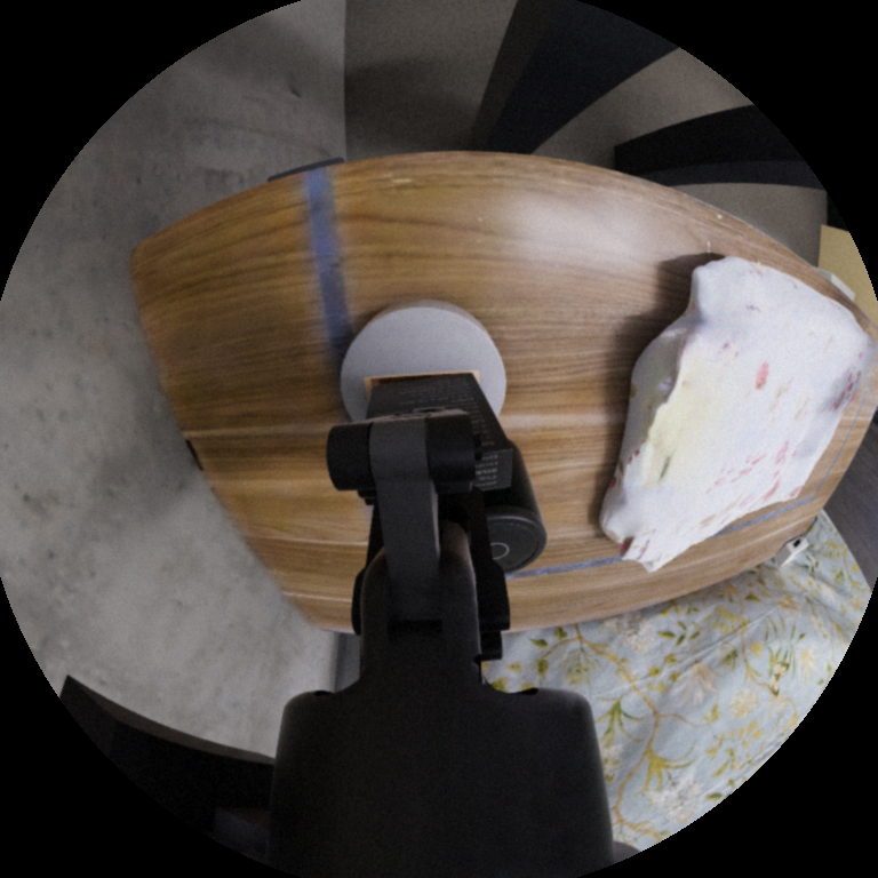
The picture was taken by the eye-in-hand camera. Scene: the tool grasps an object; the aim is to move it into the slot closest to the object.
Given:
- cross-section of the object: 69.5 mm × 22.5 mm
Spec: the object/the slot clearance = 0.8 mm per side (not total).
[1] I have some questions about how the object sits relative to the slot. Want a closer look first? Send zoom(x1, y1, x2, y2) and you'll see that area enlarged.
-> zoom(310, 290, 510, 490)
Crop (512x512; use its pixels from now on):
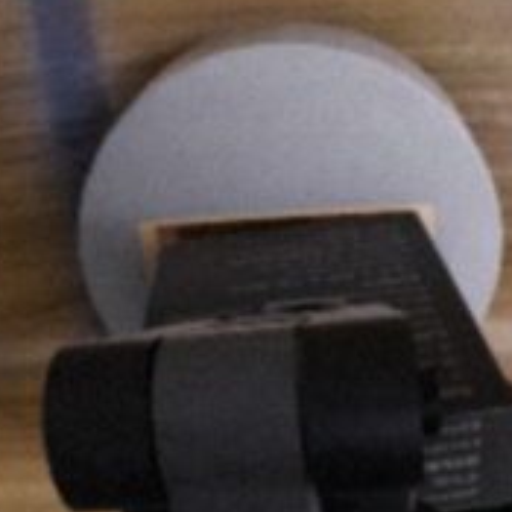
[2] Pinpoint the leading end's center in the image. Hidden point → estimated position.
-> (293, 265)
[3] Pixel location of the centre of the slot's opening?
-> (287, 257)
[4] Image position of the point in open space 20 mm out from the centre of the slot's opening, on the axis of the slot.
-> (284, 291)
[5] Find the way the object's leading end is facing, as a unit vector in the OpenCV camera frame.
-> [-0.10, -0.54, 0.84]
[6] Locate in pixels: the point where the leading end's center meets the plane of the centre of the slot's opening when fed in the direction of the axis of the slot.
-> (294, 256)
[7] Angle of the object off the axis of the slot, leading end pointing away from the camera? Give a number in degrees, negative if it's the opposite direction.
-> +2.9
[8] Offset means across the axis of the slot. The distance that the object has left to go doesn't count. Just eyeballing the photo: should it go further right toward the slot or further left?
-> It should go further left.
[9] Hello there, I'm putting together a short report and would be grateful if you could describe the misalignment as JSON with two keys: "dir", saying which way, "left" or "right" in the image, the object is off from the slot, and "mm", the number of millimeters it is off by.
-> {"dir": "right", "mm": 1.7}
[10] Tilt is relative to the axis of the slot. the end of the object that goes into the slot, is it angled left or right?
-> left
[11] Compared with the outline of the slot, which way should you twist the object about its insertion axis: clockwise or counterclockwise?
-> Twist it clockwise.
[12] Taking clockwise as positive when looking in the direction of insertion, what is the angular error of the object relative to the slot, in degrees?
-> -1.7°
